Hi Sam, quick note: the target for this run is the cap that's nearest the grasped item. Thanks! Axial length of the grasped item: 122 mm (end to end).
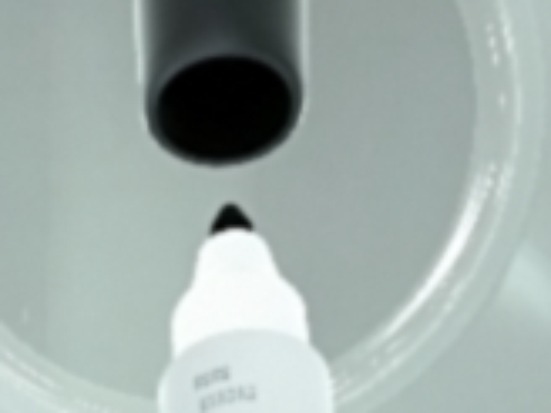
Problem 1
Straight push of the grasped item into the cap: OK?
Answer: No. Swing the grasped item's rear end 2° away from the camera, pivoting on its leading end. Move the grasped item 4.1 mm toward the camera. Then push it straight in.
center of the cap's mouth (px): [223, 108]
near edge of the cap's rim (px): [221, 55]
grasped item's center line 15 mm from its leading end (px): [238, 317]
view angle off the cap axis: 43°
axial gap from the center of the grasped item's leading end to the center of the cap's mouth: 9.4 mm
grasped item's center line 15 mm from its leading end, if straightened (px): [233, 322]
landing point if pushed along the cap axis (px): [227, 140]
